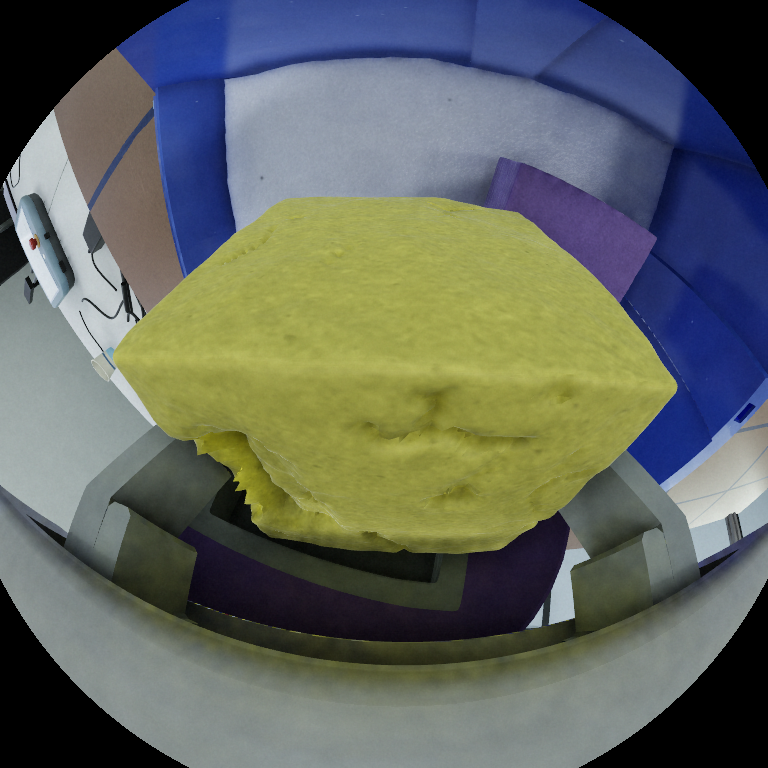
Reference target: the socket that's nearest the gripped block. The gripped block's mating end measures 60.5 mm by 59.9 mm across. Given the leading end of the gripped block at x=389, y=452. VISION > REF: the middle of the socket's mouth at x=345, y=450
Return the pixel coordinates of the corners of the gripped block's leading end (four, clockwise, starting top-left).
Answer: x=311, y=374, x=474, y=383, x=500, y=552, x=268, y=539
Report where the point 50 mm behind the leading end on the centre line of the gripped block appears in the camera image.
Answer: x=401, y=297
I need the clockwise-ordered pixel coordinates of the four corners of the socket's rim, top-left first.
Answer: x=294, y=360, x=462, y=391, x=437, y=585, x=206, y=513
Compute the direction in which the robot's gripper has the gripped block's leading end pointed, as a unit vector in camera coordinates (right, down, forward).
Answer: [-0.02, 0.69, 0.72]
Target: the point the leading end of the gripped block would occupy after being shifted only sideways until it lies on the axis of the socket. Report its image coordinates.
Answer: x=345, y=448
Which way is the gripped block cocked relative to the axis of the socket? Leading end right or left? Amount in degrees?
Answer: 0 deg
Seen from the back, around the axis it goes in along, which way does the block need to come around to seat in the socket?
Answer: Clockwise
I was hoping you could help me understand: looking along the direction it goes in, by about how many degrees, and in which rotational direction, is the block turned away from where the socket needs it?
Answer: 10° counterclockwise
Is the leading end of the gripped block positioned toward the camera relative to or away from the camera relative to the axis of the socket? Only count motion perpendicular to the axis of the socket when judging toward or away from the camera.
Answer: toward
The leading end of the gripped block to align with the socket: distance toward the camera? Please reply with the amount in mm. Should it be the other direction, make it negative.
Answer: -2
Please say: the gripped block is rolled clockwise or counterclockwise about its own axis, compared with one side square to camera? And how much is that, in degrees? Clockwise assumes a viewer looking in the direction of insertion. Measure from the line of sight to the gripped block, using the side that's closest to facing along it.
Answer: counterclockwise, 1 deg
